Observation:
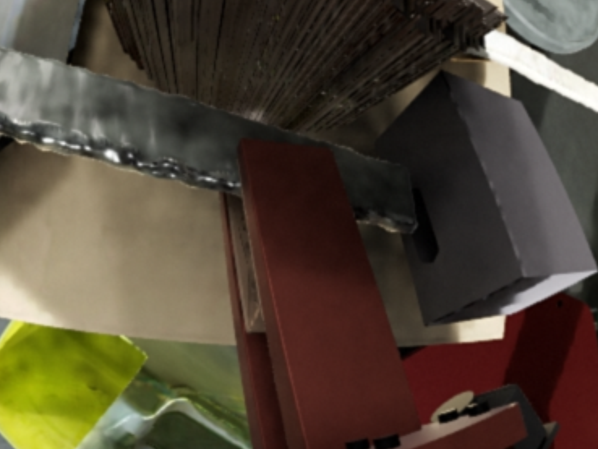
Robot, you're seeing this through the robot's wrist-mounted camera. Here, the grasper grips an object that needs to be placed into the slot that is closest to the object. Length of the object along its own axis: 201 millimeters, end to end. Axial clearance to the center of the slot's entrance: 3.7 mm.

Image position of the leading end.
[410, 200]
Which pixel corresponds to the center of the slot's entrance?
[419, 225]
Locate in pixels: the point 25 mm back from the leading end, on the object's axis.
[333, 179]
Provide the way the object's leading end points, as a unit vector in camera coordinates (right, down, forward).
[0.91, 0.25, 0.34]
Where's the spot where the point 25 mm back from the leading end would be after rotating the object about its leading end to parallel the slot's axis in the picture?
[336, 191]
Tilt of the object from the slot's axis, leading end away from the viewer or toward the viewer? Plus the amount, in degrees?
6° toward
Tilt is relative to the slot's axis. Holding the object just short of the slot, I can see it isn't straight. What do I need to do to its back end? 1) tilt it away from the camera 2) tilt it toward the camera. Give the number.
2
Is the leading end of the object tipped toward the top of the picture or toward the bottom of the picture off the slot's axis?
Down
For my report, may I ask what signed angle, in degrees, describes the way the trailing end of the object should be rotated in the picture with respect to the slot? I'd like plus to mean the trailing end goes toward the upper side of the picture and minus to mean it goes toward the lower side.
-8°
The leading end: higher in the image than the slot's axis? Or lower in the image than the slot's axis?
Higher
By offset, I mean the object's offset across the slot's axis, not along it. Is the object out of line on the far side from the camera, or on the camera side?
On the far side from the camera, 1.1 mm.
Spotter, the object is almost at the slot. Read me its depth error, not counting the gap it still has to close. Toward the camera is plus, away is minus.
-1.1 mm
